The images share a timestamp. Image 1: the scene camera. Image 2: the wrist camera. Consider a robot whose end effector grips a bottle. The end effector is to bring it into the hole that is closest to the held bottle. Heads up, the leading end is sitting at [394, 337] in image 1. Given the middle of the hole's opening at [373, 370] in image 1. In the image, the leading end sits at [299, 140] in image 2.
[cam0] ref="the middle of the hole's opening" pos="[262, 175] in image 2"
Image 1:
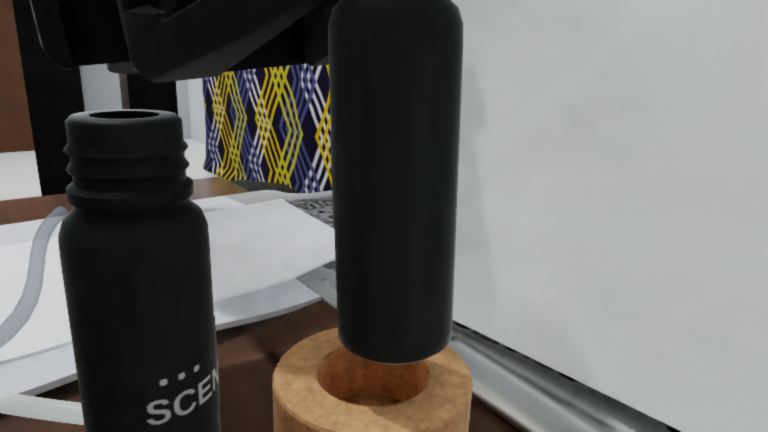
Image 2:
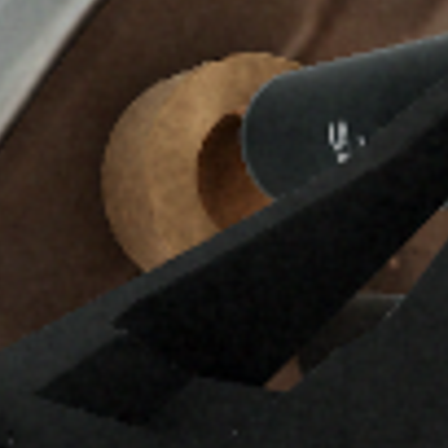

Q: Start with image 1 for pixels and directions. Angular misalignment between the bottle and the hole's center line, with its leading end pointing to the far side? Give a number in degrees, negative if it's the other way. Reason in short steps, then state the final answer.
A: If it were straight, the bottle would be seen about 61° from end-on
It's seen about 59° from end-on
Its tail end leans 61 - 59 = 2° to the near side, so its leading end points to the far side
So: 2
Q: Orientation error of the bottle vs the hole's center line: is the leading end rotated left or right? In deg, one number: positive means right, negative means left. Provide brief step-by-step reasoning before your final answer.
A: Leading end at [394, 337]
50 mm back along its center line: [395, 92]
If it were straight, that would be at [405, 92]
The difference has a component of 10.7 px left
At about 5.53 px/mm, that's 10.7 / 5.53 = 1.9 mm
Its tail end leans asin(1.9 / 50) = 2° that way, so its leading end points right
So: 2
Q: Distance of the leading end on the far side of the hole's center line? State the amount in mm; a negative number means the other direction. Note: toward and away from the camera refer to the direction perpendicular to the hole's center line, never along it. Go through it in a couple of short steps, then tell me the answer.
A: Image 1: leading end at [394, 337], hole at [373, 370]
Image 2: leading end at [299, 140], hole at [262, 175]
Let g be the gap along the axis, d the offset away from image 1's camera, and s the offset to the right in image 1
s ≈ 4.4 mm
In image 1 it looks 6.9 mm out along the axis: 0.84 g + 0.54 d - 0.01 s = 6.9
In image 2 it looks 7.1 mm out along the axis: 0.42 g - 0.9 d - 0.13 s = 7.1
Solving: g = 10.6 mm, d = -3.6 mm
So: -3.6
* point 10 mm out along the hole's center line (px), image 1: [374, 330]
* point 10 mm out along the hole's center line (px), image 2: [287, 171]
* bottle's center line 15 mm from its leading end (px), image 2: [345, 135]
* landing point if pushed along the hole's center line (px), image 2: [272, 146]
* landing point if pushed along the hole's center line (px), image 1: [392, 381]
